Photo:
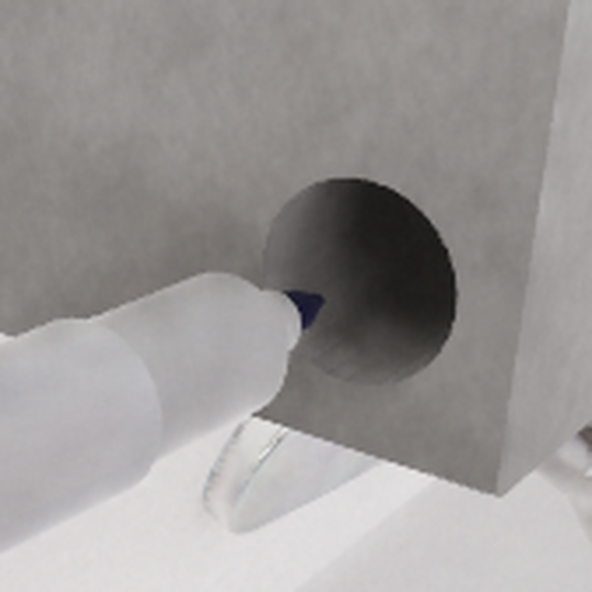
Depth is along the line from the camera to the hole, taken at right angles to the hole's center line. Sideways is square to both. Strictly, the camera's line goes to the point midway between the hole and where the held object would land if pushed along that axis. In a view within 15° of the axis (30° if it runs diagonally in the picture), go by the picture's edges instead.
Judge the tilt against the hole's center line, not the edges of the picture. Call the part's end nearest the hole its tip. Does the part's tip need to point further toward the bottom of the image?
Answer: No
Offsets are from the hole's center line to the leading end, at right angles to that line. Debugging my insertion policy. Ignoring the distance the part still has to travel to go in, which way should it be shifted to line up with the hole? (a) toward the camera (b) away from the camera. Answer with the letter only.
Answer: b
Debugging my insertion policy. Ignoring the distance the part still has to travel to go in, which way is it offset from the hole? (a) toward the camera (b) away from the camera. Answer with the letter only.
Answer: a
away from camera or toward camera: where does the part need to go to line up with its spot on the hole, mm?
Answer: away from camera, 2 mm
